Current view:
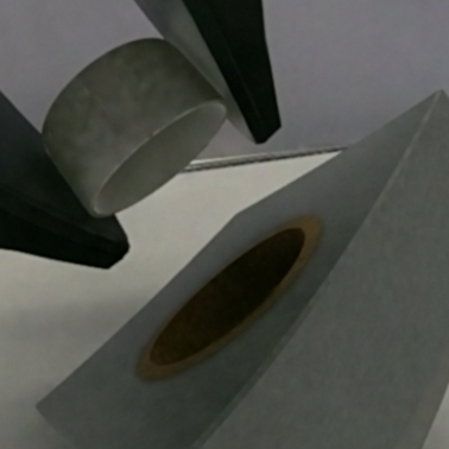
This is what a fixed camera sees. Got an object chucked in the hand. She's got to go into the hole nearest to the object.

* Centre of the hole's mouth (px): (225, 294)
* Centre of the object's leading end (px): (162, 162)
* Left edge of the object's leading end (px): (93, 217)
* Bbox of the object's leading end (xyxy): [88, 99, 230, 218]
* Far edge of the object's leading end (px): (172, 179)
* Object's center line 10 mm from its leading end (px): (127, 119)
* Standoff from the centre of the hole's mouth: 24 mm
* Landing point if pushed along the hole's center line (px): (252, 265)
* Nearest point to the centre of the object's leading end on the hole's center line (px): (131, 187)
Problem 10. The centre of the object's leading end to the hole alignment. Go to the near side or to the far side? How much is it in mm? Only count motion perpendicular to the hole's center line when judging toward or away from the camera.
3 mm to the near side
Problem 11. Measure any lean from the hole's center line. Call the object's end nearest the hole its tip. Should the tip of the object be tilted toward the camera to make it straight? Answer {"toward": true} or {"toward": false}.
{"toward": false}
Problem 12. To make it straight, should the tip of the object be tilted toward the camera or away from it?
The tip should be tilted 12° away from the camera.
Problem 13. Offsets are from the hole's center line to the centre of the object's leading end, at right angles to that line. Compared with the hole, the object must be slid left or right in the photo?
Left
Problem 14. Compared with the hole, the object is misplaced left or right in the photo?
Right
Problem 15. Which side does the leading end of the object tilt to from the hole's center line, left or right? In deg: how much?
2° left
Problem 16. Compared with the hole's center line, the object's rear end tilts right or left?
Right
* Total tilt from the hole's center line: 13°
